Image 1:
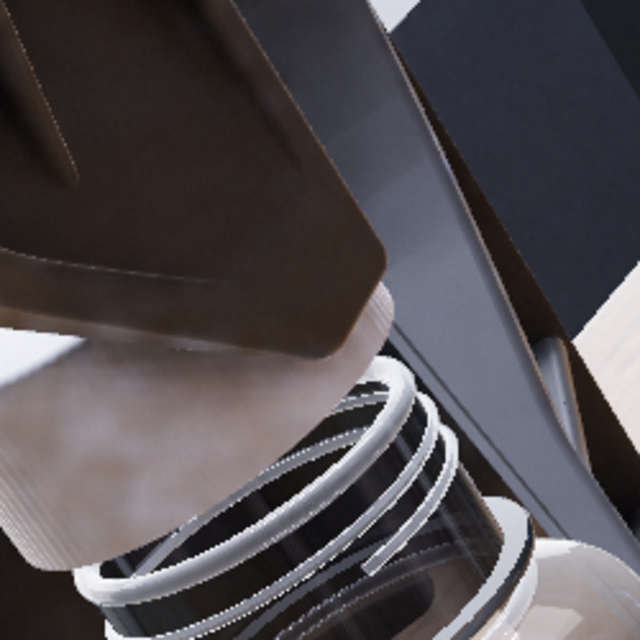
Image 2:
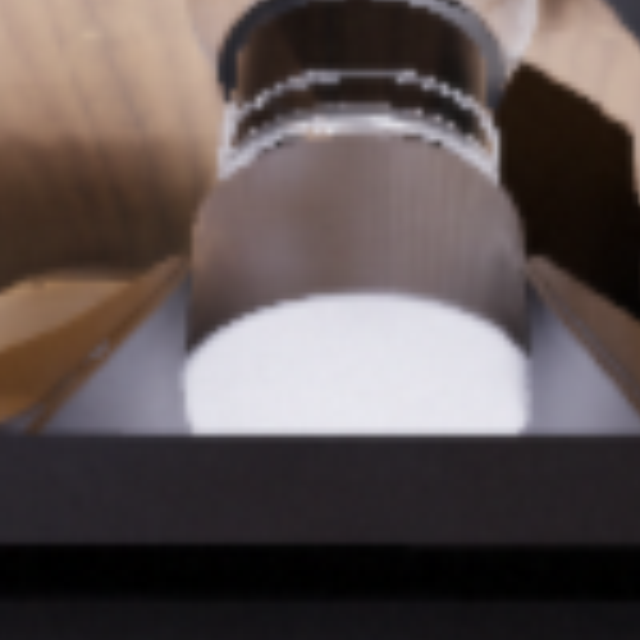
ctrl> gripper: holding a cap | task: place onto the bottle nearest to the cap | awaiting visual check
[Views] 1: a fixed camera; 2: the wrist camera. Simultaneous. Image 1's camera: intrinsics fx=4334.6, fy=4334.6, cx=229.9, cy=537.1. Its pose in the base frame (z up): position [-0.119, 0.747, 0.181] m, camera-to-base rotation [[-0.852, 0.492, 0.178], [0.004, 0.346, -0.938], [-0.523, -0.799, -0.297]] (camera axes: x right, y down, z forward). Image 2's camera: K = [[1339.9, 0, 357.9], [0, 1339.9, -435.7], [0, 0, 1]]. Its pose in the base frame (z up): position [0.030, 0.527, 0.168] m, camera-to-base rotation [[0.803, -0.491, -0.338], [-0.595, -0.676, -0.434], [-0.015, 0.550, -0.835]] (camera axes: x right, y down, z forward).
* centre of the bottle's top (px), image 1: (235, 468)
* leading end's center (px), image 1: (208, 430)
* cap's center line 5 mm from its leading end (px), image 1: (174, 383)
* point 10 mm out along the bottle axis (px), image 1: (172, 370)
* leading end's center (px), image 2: (364, 237)
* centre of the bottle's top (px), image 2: (359, 203)
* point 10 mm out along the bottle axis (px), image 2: (358, 290)
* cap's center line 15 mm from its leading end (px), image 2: (365, 372)
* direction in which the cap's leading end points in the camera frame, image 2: [0.00, -0.50, 0.86]
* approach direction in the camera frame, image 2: [0.02, -0.55, 0.84]
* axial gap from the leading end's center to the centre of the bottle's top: 3.8 mm
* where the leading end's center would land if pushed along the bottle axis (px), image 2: (365, 205)
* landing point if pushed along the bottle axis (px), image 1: (232, 467)

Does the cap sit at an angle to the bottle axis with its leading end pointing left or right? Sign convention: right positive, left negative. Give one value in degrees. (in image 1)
3

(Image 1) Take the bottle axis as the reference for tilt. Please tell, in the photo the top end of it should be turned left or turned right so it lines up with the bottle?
right

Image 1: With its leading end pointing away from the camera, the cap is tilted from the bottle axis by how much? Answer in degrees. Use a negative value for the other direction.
1

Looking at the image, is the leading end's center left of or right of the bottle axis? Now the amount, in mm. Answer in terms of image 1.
left, 0.2 mm

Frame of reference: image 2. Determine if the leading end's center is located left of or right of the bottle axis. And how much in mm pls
right, 0.7 mm

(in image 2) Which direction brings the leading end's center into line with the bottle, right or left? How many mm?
left, 0.7 mm
